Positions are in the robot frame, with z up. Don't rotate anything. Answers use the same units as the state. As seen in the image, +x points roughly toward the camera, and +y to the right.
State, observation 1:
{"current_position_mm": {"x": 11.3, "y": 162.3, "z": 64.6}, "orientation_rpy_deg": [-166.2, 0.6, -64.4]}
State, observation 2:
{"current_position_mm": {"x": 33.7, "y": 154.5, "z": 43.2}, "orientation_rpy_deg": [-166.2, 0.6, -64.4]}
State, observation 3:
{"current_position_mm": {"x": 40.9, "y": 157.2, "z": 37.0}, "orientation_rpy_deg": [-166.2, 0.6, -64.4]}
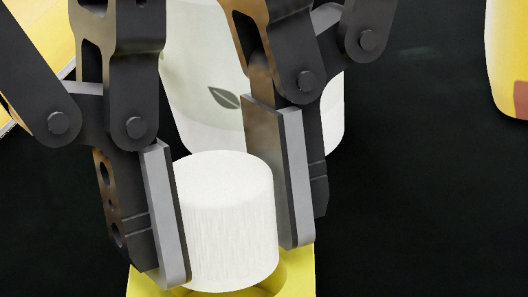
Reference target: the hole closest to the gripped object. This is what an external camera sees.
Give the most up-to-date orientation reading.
[-166.2, 0.6, -64.4]
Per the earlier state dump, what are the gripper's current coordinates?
{"x": 40.9, "y": 157.2, "z": 37.0}
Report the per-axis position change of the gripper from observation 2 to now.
{"x": 7.2, "y": 2.7, "z": -6.2}
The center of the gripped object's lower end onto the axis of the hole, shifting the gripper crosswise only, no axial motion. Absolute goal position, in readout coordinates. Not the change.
{"x": 42.7, "y": 158.2, "z": 37.0}
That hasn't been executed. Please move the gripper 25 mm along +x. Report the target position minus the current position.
{"x": 25.0, "y": 0.0, "z": 0.0}
